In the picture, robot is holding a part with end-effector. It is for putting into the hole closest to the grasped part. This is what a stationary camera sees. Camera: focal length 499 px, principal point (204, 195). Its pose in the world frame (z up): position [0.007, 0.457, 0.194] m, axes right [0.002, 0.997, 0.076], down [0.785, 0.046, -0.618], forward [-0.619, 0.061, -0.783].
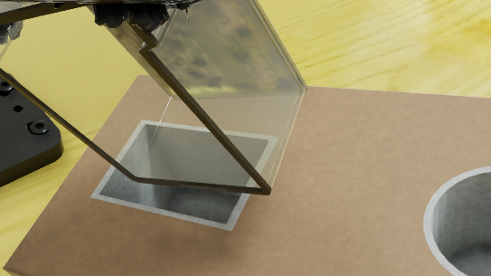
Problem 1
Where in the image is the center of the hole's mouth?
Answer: (181, 168)
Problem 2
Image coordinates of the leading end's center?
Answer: (218, 140)
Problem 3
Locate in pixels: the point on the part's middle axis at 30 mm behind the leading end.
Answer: (145, 59)
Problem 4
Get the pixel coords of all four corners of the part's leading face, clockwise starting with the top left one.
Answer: (174, 97), (311, 91), (275, 197), (136, 183)
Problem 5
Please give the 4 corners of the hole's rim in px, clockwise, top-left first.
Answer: (144, 123), (269, 139), (227, 224), (98, 194)
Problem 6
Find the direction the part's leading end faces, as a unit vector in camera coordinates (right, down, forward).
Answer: [0.51, 0.46, 0.73]
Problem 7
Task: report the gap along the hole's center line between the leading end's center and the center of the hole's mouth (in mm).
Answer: 13.8 mm
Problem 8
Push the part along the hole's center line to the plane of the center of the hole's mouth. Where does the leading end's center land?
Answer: (233, 175)
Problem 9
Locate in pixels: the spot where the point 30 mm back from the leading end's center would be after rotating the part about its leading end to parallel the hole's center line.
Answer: (173, 40)
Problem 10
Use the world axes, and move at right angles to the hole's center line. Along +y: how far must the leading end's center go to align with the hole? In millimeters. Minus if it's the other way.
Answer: -13.9
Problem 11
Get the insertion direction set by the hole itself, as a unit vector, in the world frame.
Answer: [0.00, 0.39, -0.92]
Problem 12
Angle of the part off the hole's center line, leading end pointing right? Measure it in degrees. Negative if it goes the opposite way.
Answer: 13.0
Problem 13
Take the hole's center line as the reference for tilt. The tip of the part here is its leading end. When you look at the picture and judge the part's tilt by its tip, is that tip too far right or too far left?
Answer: The tip is too far right.
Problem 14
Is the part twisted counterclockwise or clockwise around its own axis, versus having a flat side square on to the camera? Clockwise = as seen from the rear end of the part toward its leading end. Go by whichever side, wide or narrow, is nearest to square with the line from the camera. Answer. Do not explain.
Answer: Counterclockwise
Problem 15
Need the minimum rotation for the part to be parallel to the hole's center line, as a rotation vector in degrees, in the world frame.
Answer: [-12, -5, -2]
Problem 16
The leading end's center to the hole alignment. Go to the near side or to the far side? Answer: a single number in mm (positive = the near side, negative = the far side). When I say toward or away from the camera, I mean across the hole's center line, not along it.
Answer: -11.6
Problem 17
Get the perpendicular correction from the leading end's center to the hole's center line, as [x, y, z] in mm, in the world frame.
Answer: [-6.8, -13.9, -5.9]
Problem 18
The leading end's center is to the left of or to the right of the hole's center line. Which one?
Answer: Right
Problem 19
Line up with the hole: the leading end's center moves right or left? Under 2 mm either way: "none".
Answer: Left
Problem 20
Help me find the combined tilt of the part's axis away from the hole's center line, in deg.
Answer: 13.0°
